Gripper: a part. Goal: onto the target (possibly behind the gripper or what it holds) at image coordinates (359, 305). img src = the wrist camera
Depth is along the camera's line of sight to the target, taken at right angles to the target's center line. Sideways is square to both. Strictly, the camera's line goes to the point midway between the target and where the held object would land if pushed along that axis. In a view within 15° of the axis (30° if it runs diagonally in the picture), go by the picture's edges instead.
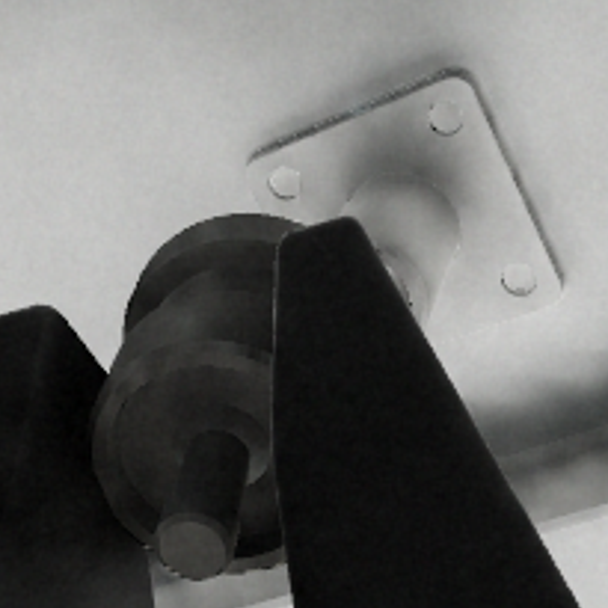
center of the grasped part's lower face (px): [255, 325]
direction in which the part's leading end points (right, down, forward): [0.19, -0.38, 0.90]
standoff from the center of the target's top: 7.3 mm
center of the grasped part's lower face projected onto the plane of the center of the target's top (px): [284, 283]
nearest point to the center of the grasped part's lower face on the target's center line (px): [335, 349]
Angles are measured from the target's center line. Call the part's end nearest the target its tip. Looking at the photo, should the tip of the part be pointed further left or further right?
It should be pointed further right.
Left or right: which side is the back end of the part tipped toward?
Right
